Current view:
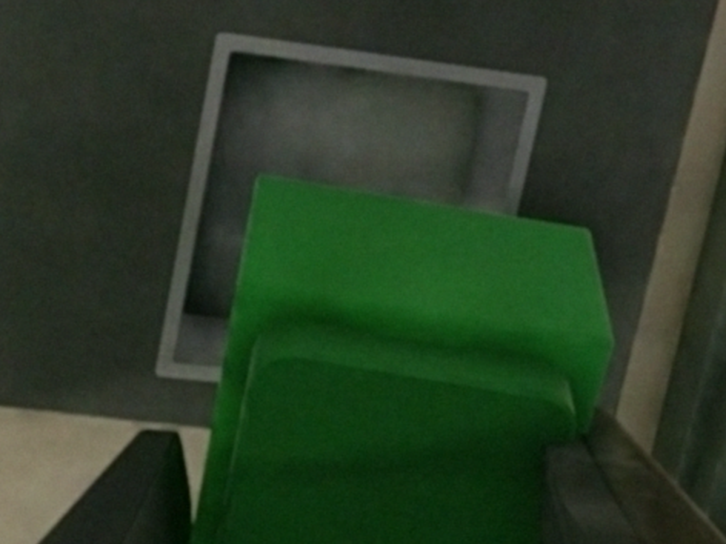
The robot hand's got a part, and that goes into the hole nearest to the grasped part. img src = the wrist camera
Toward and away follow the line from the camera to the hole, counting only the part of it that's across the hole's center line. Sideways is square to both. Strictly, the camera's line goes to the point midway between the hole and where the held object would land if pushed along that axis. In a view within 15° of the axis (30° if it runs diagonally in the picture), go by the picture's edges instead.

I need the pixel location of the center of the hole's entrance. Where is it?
(350, 227)
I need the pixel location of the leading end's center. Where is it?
(388, 349)
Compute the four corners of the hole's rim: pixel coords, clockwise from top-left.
(229, 45), (530, 92), (461, 395), (171, 362)
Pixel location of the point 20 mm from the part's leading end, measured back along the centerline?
(391, 481)
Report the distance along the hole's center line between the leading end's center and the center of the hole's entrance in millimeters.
17 mm
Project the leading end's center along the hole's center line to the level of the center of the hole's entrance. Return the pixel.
(352, 285)
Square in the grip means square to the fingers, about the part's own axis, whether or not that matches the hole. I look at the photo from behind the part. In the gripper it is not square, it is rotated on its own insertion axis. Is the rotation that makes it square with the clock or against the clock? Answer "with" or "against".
against
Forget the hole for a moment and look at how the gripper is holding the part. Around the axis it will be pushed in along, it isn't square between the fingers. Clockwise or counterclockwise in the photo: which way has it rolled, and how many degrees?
clockwise, 13 degrees
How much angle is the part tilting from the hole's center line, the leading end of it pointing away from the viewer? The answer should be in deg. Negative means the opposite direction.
-3
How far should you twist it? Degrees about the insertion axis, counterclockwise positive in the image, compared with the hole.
-2
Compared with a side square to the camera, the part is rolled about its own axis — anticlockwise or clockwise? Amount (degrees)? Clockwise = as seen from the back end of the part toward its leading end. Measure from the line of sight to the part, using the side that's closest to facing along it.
Clockwise, 12°
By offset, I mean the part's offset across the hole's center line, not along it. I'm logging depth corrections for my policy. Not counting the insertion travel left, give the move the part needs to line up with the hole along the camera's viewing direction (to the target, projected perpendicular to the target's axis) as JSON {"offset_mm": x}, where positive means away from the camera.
{"offset_mm": -5}
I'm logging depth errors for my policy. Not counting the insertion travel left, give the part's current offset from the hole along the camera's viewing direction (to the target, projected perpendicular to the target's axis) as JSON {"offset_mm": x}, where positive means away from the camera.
{"offset_mm": 5}
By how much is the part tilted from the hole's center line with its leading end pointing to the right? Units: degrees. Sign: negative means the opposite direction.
15
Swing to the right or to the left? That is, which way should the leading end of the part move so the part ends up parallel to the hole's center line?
Left
